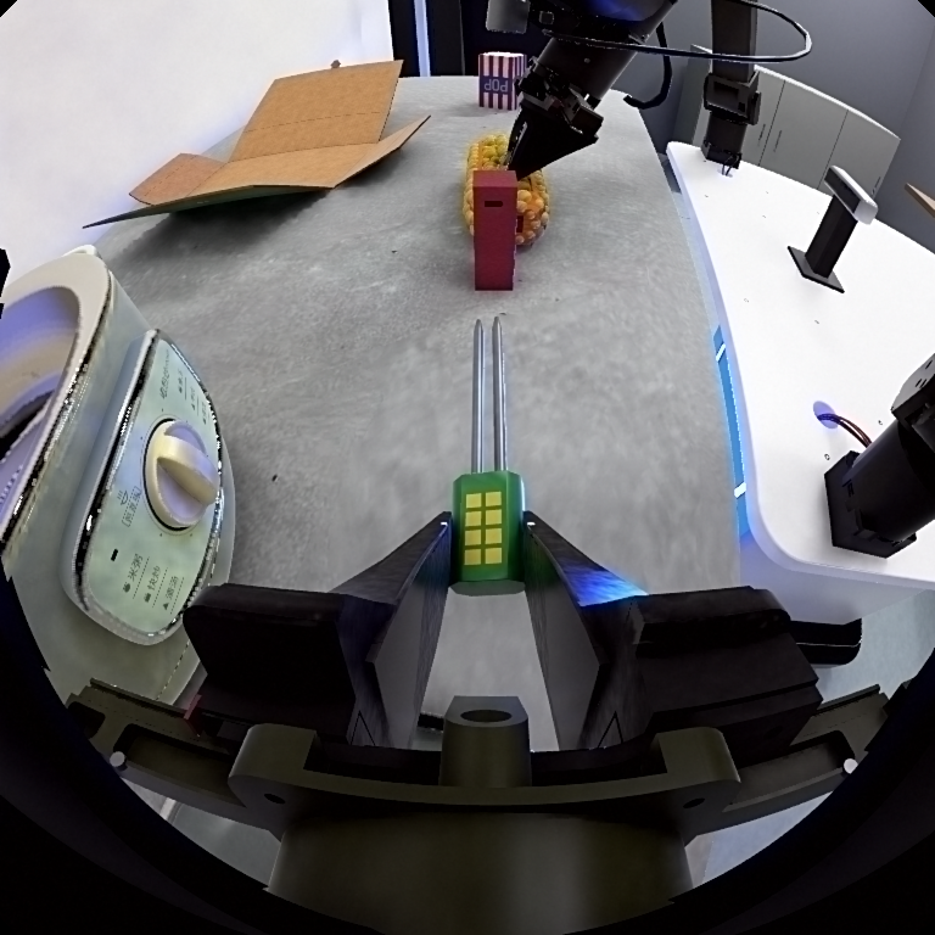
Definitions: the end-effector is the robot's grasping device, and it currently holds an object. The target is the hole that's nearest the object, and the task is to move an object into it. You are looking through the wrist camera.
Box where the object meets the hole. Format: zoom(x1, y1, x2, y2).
zoom(340, 140, 600, 400)
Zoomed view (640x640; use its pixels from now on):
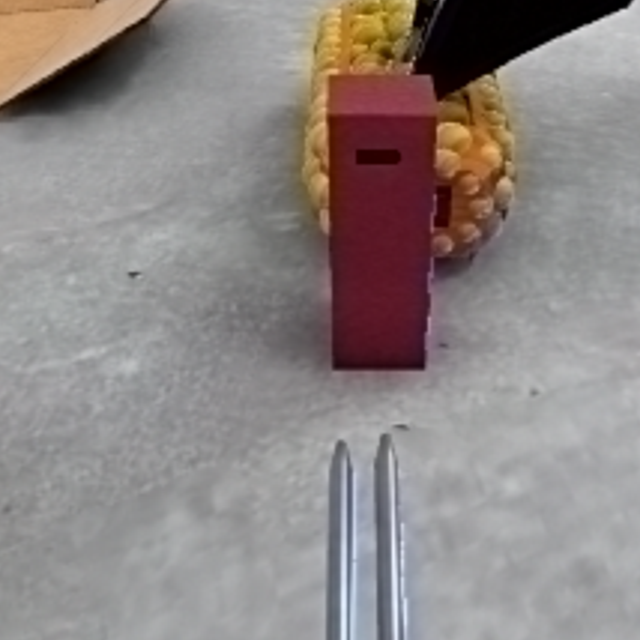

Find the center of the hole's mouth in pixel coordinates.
x=376, y=157

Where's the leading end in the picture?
x=363, y=439

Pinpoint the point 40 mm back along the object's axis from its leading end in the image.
x=365, y=604

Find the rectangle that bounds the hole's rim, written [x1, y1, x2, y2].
[351, 149, 401, 164]

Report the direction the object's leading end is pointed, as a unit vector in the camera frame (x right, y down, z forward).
[0.02, -0.85, 0.52]

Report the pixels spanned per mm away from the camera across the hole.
3.3

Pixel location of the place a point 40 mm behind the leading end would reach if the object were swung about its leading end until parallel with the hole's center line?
x=366, y=608

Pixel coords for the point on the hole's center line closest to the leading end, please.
x=392, y=447

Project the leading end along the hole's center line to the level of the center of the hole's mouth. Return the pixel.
x=356, y=151

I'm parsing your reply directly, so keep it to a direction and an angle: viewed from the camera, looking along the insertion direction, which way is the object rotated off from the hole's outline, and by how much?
counterclockwise 12°

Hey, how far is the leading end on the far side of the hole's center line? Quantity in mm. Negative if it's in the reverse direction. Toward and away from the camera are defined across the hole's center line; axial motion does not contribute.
-2.0

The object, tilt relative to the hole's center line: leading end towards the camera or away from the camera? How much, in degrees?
Away, 1°

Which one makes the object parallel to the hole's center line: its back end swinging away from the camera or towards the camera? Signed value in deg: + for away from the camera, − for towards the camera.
1
